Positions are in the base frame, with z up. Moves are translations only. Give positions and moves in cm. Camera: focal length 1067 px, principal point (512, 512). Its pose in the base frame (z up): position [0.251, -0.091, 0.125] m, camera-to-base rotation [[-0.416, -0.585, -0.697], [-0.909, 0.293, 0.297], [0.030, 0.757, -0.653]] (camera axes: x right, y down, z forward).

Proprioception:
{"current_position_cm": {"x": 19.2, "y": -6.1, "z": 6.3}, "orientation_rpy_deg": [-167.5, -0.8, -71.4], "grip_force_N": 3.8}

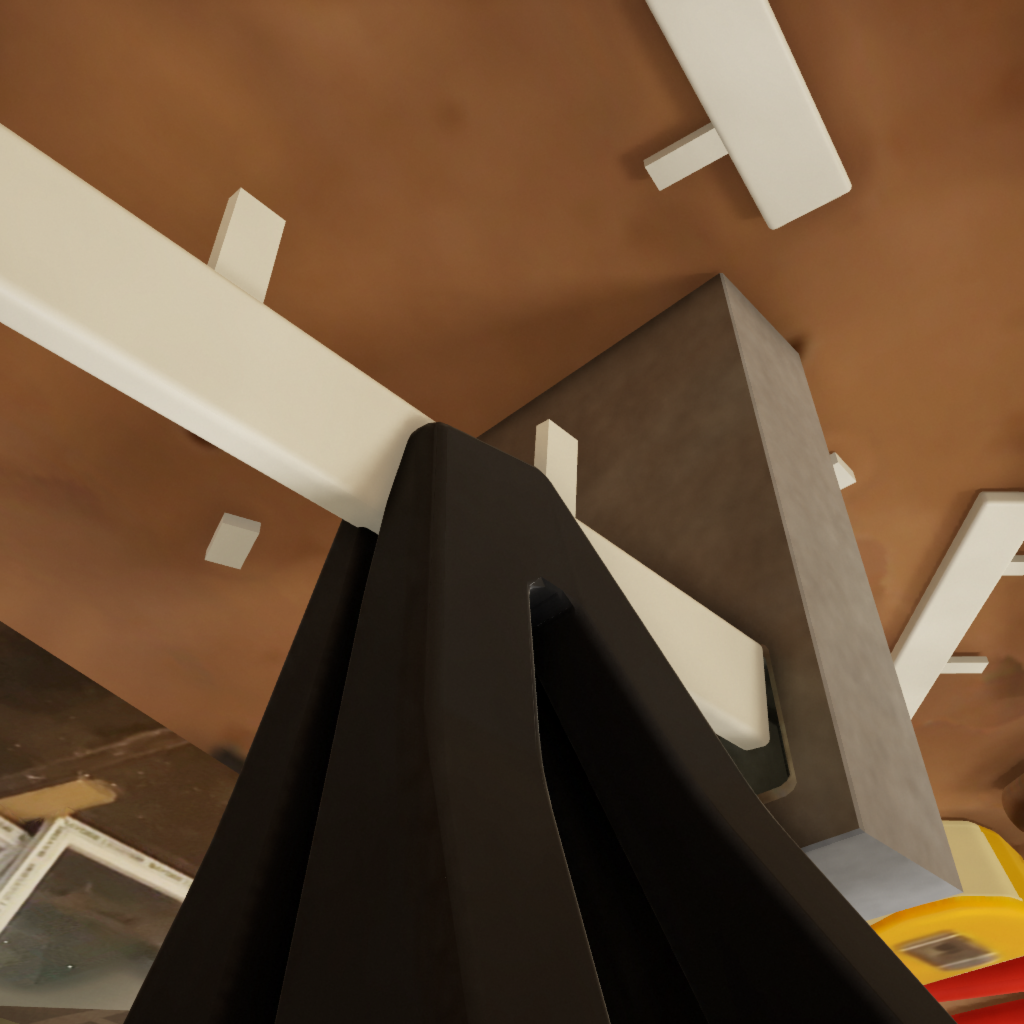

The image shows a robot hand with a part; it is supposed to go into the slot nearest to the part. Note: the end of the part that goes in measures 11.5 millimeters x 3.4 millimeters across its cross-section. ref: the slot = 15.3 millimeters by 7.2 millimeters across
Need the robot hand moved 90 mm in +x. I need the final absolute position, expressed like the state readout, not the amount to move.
{"x": 28.2, "y": -6.1, "z": 6.3}
